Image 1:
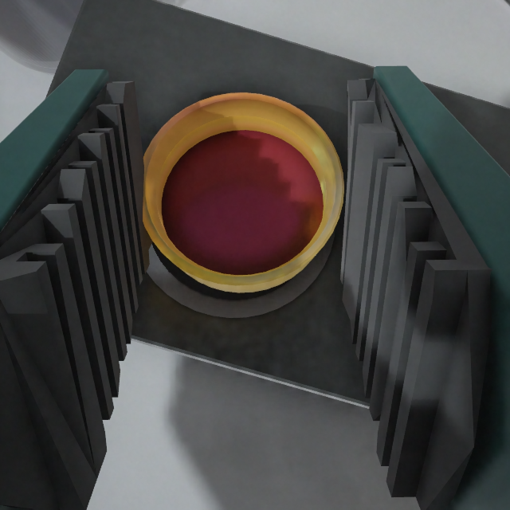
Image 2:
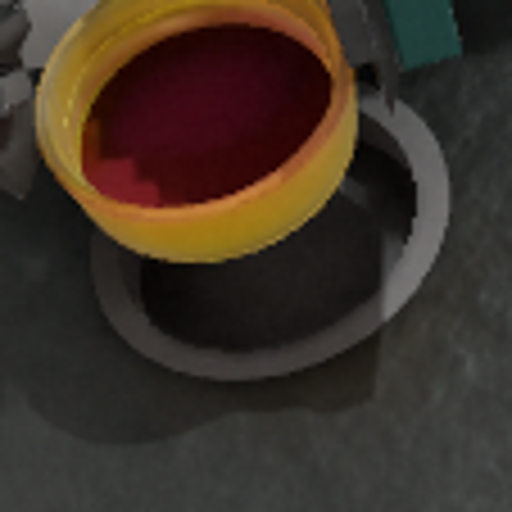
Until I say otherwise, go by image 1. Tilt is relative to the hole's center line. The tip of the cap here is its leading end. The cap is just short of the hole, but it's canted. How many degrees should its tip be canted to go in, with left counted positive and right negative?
+7°
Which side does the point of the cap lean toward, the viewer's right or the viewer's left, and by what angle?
The viewer's right, 7°
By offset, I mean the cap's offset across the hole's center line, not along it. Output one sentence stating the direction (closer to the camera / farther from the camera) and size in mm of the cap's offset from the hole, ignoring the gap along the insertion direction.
The cap is 1.9 mm closer to the camera.
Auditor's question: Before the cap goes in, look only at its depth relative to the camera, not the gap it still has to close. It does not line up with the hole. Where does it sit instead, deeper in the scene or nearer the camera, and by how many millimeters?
Nearer the camera, 1.9 mm
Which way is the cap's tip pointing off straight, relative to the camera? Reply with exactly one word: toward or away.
toward
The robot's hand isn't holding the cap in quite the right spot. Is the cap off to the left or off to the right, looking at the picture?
It's off to the right.
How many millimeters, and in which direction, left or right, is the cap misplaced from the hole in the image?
1.2 mm, right
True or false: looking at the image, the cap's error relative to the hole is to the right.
True
